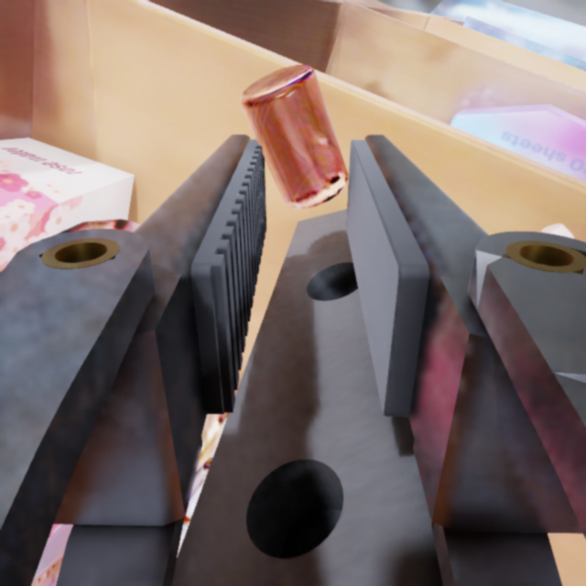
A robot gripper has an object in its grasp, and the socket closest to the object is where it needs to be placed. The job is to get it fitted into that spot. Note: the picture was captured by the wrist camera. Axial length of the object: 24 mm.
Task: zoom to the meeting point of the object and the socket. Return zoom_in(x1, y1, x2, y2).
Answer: zoom_in(190, 0, 500, 310)
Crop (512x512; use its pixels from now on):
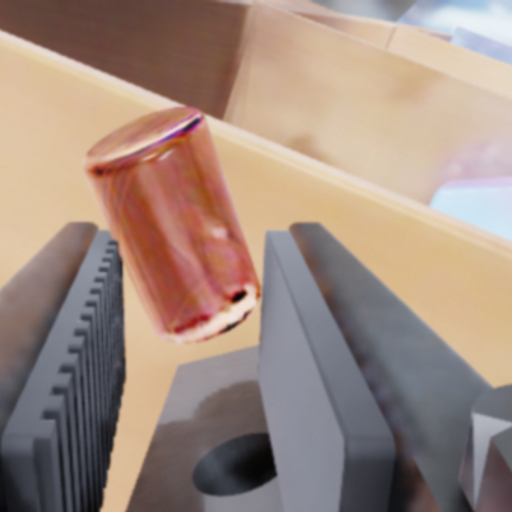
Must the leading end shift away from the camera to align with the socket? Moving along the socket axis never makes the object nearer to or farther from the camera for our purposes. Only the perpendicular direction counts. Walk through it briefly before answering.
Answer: Leading end at [207, 312], socket at [241, 463]
Gap along the axis ≈ 26.0 mm
Pushed straight in, it lands at [264, 467]
Its miss has a component of 12.1 px toward the camera
Scale that way ≈ 3.4 px/mm
Offset = 12.1 / 3.4 = 3.6 mm
Answer: Yes
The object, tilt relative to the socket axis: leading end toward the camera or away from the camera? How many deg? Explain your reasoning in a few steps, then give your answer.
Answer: If it were straight, the object would be seen about 70° from end-on
It's seen about 62° from end-on
Its back end leans 70 - 62 = 8° toward the camera, so its leading end points away from the camera
Answer: 8 deg away
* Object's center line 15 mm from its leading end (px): [168, 209]
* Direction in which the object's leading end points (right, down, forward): [0.35, 0.71, 0.61]
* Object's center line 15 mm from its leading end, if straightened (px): [168, 204]
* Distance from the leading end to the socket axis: 4.6 mm
